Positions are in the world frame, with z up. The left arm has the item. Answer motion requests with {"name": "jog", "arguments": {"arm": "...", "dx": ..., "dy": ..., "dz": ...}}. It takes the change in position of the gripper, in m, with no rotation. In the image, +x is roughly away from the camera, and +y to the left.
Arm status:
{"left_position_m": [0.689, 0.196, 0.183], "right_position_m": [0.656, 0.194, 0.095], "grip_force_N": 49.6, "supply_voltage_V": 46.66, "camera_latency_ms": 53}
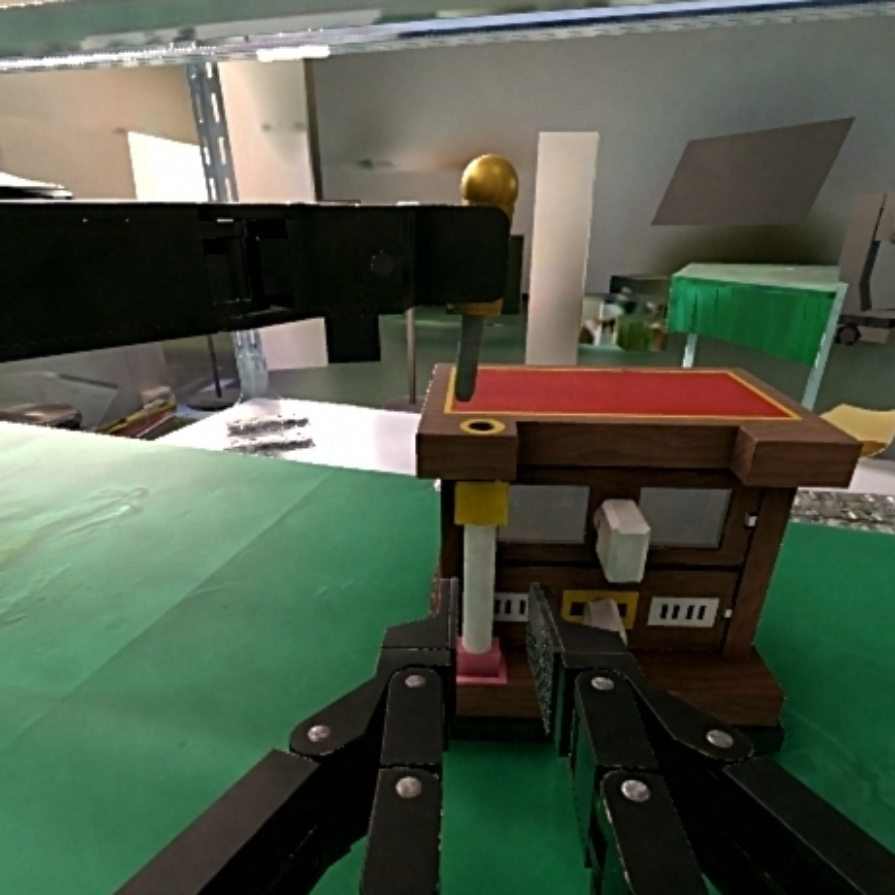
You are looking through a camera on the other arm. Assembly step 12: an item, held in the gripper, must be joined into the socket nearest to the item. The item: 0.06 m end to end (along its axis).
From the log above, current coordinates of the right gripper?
[0.656, 0.194, 0.095]

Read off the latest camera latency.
53 ms
